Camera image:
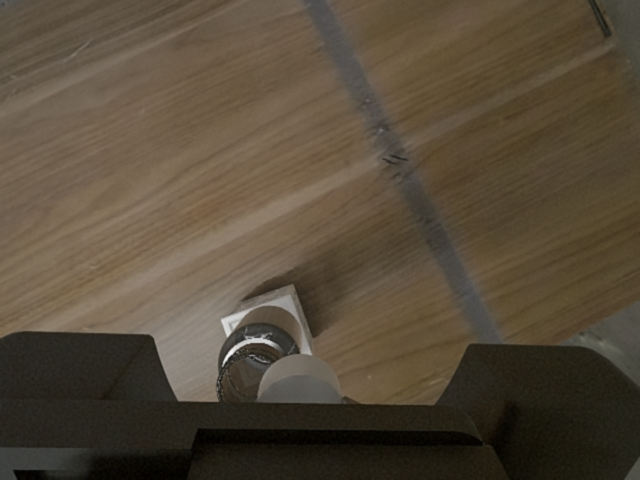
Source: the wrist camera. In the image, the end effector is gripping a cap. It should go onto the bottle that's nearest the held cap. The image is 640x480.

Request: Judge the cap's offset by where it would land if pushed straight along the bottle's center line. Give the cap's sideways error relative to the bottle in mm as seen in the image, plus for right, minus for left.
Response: +22.3 mm
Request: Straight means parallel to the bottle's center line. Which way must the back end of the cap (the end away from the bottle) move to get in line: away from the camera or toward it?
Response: Toward it
